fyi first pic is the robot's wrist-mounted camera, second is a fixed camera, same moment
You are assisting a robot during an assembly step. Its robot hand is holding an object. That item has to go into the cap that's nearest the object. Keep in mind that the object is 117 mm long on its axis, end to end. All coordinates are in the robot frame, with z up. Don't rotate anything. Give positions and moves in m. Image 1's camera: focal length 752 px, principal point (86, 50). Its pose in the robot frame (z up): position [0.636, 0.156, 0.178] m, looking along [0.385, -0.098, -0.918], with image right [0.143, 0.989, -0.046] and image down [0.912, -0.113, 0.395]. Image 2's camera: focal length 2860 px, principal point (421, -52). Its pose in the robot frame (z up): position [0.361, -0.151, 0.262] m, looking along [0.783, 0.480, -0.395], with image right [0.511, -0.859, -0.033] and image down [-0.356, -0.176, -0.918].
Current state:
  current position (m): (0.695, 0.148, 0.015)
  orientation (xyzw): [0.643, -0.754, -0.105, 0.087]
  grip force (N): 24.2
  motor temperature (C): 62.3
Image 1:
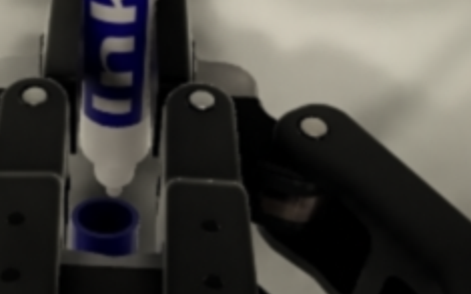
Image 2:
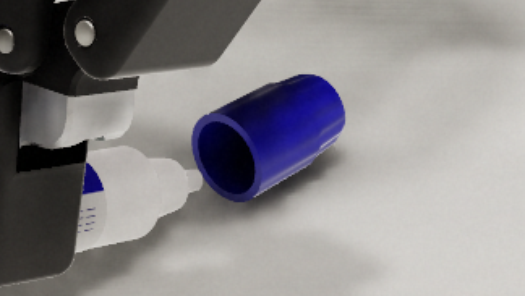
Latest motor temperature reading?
62.3 C

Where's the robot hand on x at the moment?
0.695 m

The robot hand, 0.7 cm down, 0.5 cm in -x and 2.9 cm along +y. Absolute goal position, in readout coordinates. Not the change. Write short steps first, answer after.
Now at (0.695, 0.148, 0.015)
Move by (-0.005, 0.029, -0.007)
x: 0.695 - 0.005 = 0.690
y: 0.148 + 0.029 = 0.177
z: 0.015 - 0.007 = 0.008
Answer: (0.690, 0.177, 0.008)

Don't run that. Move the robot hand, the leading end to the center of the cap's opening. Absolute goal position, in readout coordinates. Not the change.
(0.701, 0.145, 0.018)
